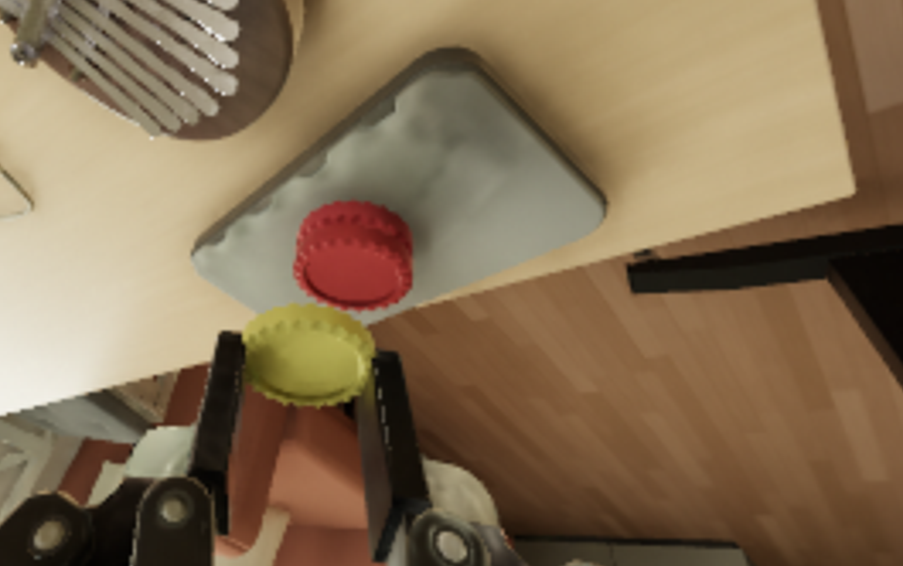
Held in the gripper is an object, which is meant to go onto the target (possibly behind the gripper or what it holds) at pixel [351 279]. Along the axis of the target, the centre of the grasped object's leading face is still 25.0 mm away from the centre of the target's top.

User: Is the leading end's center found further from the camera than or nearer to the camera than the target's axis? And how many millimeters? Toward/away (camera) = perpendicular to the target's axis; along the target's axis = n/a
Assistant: nearer, 4 mm

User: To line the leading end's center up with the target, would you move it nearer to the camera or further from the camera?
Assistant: further

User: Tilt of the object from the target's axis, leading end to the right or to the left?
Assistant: left

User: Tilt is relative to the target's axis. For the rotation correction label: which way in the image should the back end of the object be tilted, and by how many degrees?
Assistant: Left, 6°

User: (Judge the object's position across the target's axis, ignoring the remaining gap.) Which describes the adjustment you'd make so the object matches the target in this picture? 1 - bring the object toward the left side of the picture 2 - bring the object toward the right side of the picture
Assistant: 2

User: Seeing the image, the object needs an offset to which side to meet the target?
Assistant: The right

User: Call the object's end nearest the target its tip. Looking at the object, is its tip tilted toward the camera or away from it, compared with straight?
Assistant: away

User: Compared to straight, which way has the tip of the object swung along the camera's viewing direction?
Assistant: Away from the camera
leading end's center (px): [305, 347]
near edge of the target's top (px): [357, 240]
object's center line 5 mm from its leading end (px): [305, 365]
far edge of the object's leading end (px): [303, 387]
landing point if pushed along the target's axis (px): [318, 266]
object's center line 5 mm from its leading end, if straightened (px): [303, 366]
